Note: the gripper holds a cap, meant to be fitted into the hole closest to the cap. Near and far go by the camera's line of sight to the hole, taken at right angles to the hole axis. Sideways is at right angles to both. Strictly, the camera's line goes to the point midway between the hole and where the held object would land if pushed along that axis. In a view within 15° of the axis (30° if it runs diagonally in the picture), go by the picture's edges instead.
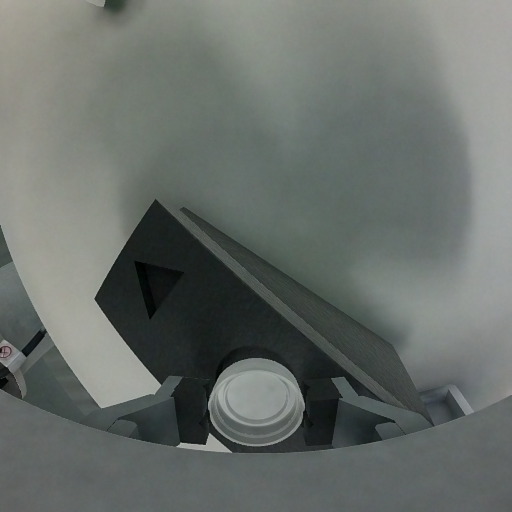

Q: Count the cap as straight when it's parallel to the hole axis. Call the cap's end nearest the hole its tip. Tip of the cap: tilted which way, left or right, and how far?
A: 14.8° to the left
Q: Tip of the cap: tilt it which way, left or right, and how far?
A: 14.8° to the right
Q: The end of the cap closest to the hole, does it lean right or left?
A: It leans left.
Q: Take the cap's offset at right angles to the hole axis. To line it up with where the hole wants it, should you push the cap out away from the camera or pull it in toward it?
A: Pull in
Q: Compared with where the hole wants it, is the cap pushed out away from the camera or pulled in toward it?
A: Pushed out
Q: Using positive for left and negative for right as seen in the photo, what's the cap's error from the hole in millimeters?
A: -2.8 mm
